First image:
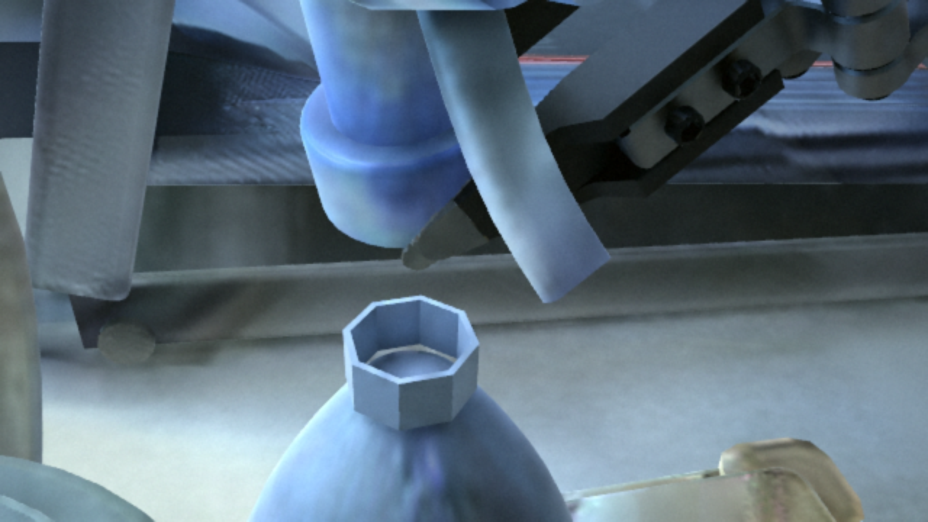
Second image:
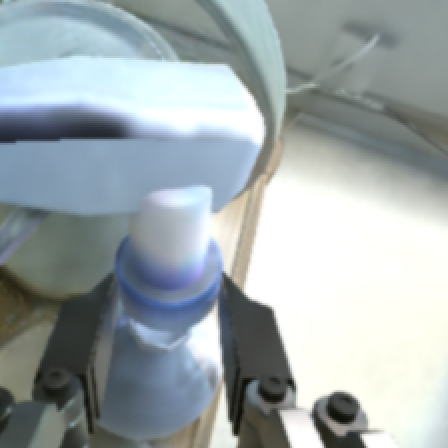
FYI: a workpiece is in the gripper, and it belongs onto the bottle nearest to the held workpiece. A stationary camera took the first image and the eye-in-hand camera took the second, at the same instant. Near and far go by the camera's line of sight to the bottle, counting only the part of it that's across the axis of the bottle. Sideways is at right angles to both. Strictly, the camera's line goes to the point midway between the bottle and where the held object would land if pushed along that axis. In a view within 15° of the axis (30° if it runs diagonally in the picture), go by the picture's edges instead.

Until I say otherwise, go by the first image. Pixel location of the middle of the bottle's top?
(410, 336)
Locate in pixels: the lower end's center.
(415, 179)
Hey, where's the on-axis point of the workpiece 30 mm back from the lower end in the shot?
(384, 21)
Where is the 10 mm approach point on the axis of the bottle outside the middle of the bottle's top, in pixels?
(410, 296)
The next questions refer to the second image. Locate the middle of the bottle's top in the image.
(163, 317)
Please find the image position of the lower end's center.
(168, 286)
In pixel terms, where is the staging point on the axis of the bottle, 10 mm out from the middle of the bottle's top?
(166, 310)
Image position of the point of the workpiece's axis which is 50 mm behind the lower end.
(171, 173)
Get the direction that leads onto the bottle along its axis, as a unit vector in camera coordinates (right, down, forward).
[-0.13, 0.32, 0.94]
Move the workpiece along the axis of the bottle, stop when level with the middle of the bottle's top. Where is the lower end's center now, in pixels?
(156, 316)
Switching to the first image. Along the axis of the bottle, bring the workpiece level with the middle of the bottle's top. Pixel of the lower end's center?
(415, 345)
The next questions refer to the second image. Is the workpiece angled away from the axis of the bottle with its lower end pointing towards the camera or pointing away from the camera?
towards
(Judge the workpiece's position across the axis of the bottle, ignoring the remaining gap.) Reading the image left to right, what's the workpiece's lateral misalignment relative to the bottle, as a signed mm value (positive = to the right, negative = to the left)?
-2.6 mm
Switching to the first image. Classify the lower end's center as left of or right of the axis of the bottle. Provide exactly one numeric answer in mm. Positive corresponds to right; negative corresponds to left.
0.9
